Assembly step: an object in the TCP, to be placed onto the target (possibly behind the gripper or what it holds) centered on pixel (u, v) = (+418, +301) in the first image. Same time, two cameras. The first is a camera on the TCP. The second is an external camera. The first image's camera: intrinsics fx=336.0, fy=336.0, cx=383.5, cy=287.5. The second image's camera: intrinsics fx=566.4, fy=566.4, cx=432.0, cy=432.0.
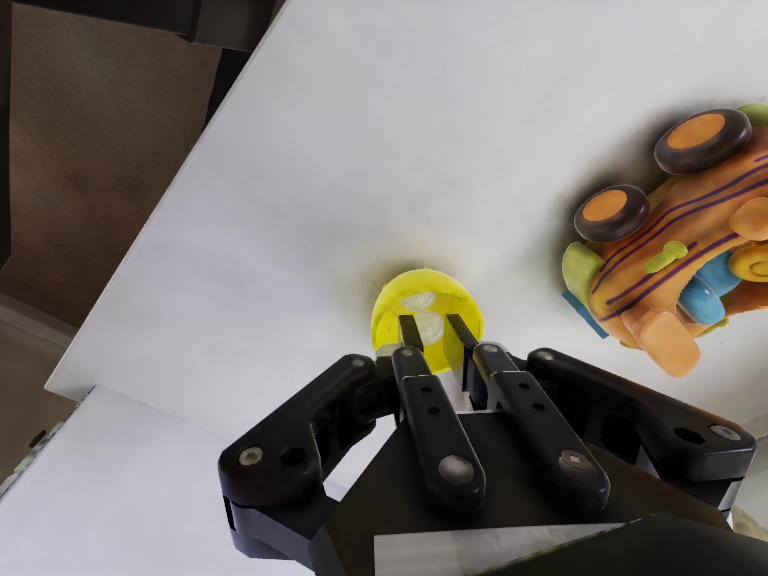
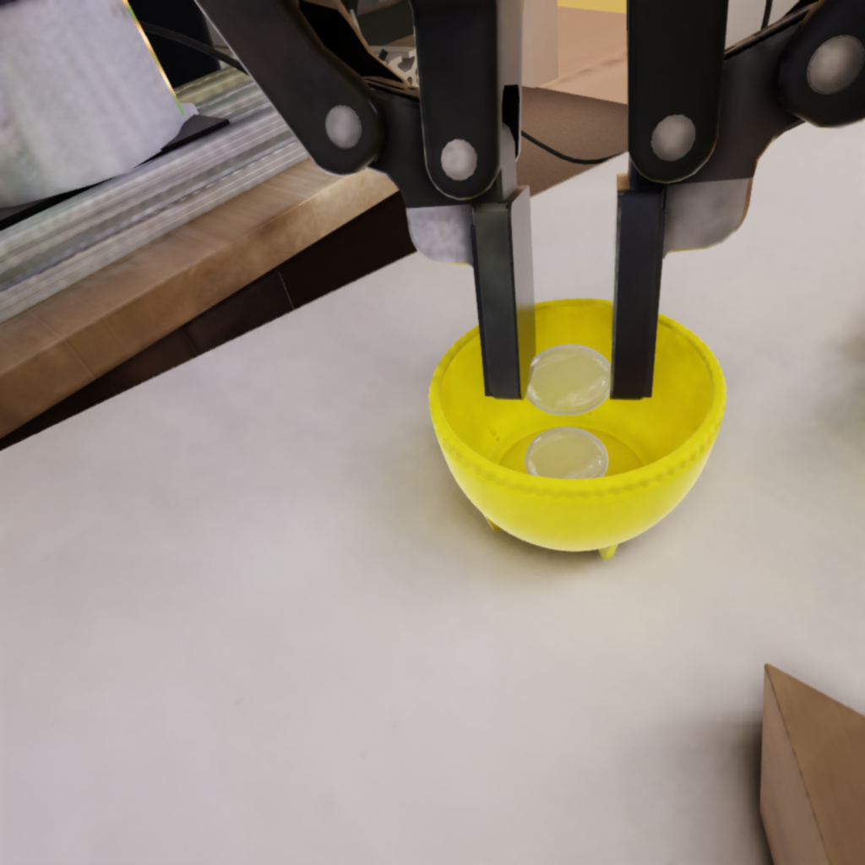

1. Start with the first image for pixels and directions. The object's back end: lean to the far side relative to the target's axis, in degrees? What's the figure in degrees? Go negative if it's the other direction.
-1
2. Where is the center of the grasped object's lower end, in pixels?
[425, 325]
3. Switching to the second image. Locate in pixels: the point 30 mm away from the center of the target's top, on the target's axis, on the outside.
[564, 344]
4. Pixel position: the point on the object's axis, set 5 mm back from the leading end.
[566, 370]
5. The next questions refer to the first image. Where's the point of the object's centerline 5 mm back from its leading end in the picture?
[427, 331]
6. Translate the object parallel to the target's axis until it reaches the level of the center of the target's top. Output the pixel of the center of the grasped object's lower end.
[419, 303]
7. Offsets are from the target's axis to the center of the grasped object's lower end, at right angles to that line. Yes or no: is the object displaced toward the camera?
No
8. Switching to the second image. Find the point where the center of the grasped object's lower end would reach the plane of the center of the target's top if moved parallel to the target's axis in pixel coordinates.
[567, 450]
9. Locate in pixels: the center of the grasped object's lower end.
[566, 388]
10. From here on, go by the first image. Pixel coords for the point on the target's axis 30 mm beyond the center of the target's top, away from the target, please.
[428, 336]
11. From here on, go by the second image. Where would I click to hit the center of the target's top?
[565, 445]
